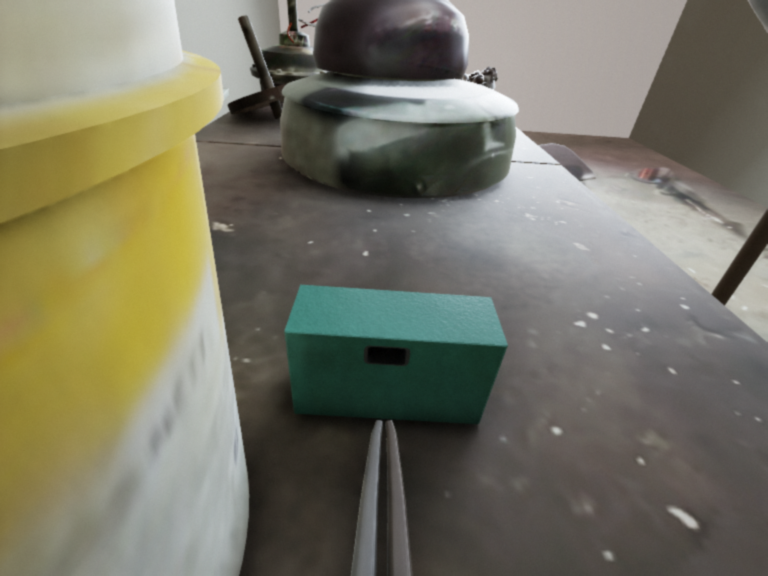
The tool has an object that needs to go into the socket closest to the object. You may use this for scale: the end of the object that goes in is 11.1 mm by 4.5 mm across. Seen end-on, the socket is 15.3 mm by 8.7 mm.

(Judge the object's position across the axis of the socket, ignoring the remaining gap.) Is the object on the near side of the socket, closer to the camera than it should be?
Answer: No
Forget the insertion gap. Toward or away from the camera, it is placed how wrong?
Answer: Too far away from the camera
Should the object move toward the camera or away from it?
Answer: toward
